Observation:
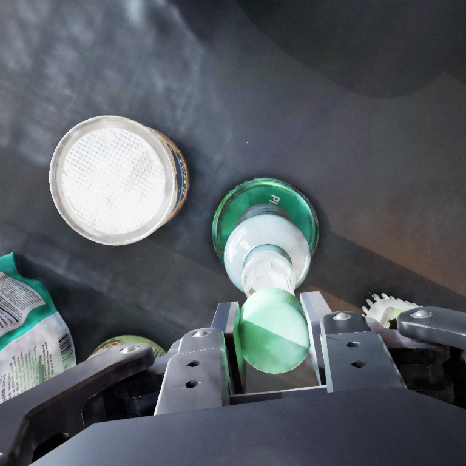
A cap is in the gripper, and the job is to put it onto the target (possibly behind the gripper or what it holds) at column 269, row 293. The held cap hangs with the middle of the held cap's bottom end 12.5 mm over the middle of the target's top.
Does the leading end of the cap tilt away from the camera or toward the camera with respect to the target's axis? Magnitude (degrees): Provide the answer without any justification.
Away, 5°

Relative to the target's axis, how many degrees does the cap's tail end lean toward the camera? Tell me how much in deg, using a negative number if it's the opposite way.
5

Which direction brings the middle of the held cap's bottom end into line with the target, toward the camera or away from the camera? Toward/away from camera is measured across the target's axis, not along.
Toward

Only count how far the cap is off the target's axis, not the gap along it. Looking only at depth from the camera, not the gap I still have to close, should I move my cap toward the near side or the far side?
Toward the near side.

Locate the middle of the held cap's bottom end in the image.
[272, 318]

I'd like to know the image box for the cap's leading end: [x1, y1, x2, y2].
[240, 287, 304, 350]

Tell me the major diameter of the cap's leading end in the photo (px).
64 px

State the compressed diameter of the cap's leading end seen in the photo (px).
62 px

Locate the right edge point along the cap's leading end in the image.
[304, 316]

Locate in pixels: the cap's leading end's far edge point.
[275, 350]

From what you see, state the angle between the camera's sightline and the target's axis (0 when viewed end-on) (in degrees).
18°

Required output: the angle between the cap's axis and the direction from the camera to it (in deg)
16°

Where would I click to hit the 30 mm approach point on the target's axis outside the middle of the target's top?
[272, 321]

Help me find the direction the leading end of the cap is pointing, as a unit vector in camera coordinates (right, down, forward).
[0.07, -0.08, 0.99]

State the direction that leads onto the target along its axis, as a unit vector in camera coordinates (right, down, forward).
[0.06, -0.16, 0.98]

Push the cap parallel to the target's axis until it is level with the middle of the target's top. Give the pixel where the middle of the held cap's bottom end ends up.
[271, 307]

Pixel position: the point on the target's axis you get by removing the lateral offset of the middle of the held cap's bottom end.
[270, 303]
